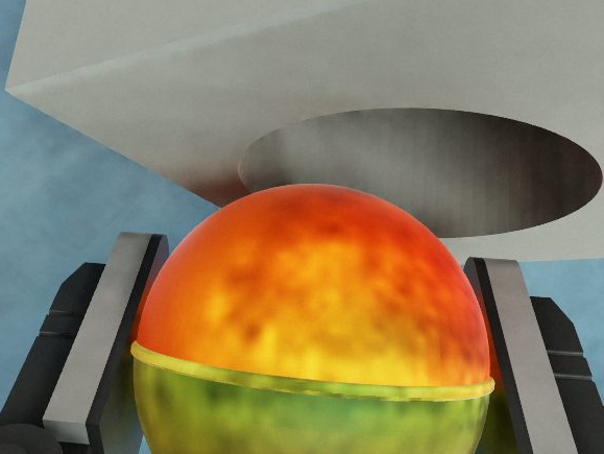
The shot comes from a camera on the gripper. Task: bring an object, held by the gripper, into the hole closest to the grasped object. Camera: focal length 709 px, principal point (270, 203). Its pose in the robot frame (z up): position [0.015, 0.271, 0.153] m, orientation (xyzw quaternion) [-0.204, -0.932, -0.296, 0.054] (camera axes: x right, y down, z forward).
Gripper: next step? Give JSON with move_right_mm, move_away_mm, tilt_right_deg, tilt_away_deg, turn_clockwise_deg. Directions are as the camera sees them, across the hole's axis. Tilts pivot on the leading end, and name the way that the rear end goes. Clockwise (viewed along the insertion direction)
{"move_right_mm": 12.3, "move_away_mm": 3.7, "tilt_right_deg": 1, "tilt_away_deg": -13, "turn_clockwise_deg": 0}
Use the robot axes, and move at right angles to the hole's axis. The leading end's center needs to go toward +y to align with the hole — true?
yes
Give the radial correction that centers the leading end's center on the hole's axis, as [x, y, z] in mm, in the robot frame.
[-10.6, 6.9, 2.4]
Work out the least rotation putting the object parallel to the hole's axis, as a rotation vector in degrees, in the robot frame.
[12, -5, -4]
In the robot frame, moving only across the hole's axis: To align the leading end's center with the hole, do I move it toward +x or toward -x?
-x
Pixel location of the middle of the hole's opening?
(410, 187)
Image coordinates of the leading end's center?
(324, 186)
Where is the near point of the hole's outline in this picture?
(428, 108)
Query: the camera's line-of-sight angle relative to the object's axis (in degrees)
83
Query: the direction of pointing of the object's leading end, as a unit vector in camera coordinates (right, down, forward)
[0.09, -0.99, 0.09]
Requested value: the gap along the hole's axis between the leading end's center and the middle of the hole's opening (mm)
2
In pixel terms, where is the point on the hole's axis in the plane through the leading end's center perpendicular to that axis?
(410, 199)
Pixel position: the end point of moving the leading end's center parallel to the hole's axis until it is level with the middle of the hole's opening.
(325, 173)
